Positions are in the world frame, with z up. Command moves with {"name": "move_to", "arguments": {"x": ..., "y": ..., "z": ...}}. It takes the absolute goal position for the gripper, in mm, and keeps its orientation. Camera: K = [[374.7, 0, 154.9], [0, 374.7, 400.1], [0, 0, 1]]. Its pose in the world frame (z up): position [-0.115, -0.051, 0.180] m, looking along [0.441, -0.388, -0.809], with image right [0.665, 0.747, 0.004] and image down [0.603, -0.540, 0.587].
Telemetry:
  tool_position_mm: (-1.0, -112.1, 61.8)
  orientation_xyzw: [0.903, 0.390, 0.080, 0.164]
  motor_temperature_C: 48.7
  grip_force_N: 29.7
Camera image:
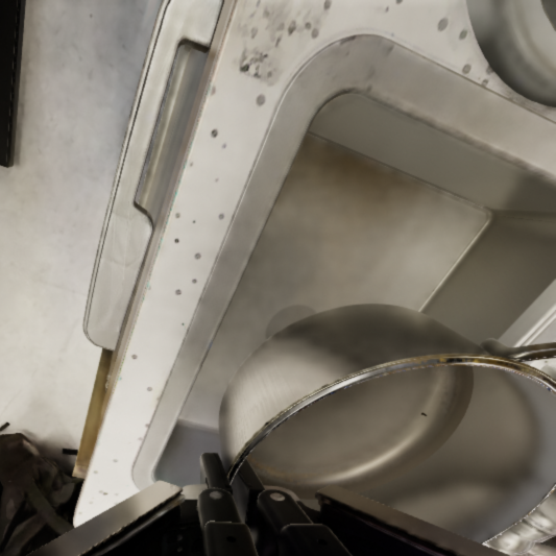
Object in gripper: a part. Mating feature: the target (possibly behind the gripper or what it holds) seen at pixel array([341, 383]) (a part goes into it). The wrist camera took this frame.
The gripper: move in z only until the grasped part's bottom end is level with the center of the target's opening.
{"name": "move_to", "arguments": {"x": -1.0, "y": -112.1, "z": 44.1}}
